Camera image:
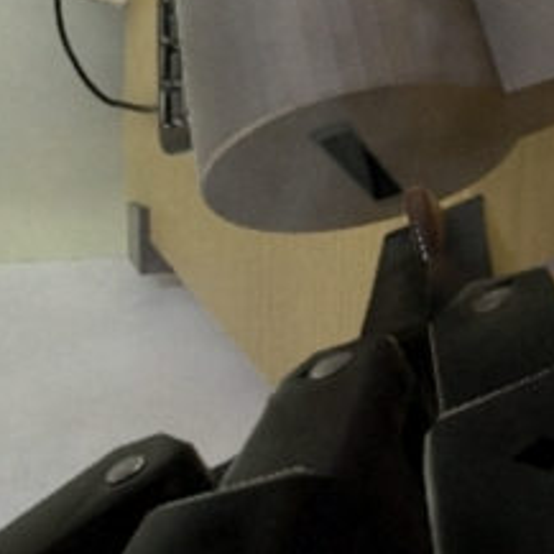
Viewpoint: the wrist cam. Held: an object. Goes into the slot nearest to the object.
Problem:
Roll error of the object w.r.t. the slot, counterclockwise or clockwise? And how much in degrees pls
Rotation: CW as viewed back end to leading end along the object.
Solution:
0°

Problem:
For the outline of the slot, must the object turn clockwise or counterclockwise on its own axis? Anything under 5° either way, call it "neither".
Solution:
neither

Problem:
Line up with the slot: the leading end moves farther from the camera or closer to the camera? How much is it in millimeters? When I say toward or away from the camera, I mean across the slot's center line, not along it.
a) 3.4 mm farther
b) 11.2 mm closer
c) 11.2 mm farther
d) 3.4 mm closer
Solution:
a

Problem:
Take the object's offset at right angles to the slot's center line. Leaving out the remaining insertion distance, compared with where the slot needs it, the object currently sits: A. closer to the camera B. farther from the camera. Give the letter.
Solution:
A

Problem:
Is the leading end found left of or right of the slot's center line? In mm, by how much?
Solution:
7.1 mm right
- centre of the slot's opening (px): (365, 169)
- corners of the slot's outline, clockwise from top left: (317, 140), (350, 129), (404, 192), (376, 201)
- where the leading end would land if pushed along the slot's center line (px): (413, 146)
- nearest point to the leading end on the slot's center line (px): (380, 231)
